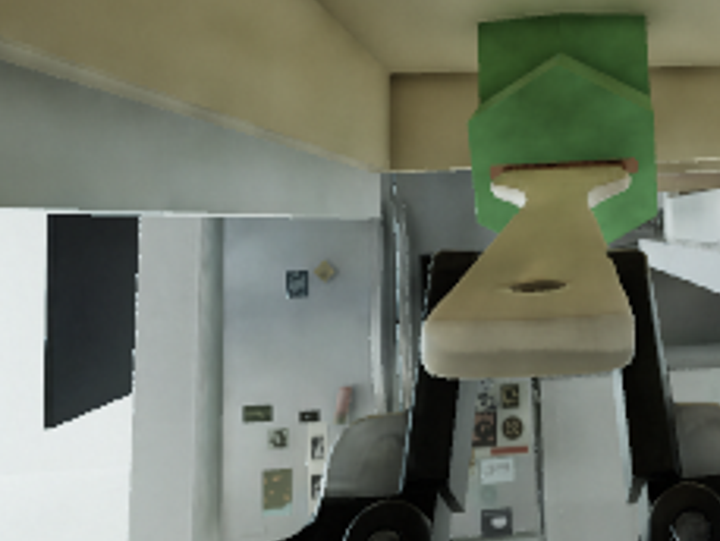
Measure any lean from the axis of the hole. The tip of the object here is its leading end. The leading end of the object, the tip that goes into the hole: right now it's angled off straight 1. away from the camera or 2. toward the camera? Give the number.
1
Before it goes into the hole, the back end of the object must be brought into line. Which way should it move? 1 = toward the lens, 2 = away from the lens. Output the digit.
2
